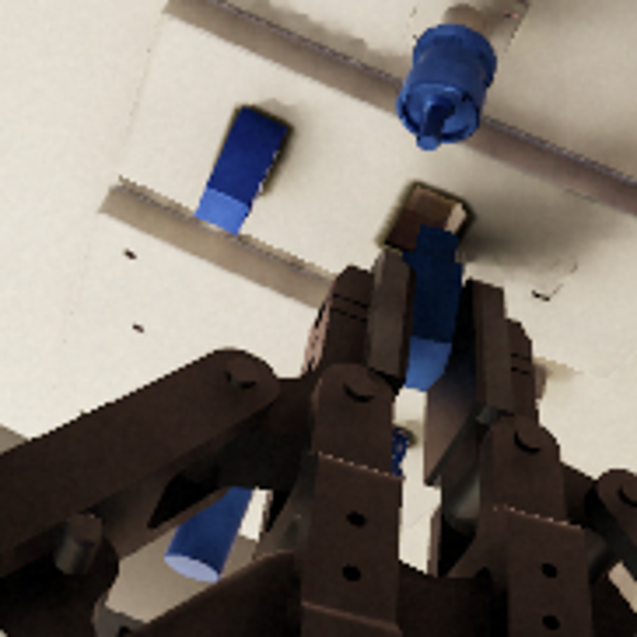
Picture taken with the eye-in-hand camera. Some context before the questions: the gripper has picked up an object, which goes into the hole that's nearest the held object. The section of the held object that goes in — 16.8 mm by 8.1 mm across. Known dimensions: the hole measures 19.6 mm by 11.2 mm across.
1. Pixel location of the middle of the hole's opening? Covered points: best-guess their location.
(426, 227)
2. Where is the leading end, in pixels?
(434, 251)
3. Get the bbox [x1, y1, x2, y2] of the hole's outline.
[384, 186, 466, 260]
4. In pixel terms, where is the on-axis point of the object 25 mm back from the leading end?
(412, 360)
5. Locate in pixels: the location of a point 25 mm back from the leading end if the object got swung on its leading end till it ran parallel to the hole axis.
(405, 351)
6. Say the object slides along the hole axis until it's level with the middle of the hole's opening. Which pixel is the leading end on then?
(437, 239)
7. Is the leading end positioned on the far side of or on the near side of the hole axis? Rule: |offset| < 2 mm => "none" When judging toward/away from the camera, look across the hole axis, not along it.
far side
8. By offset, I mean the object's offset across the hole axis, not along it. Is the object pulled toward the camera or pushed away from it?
pushed
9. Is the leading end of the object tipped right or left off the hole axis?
left
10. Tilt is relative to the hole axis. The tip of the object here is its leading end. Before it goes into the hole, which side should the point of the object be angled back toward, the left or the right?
It should be angled back toward the right.
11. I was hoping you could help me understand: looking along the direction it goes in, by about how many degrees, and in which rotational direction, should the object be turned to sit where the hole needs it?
13° clockwise
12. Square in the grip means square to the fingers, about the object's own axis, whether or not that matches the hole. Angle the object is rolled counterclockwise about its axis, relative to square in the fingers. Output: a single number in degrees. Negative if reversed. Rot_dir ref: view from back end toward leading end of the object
14
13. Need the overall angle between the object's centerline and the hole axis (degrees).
7°
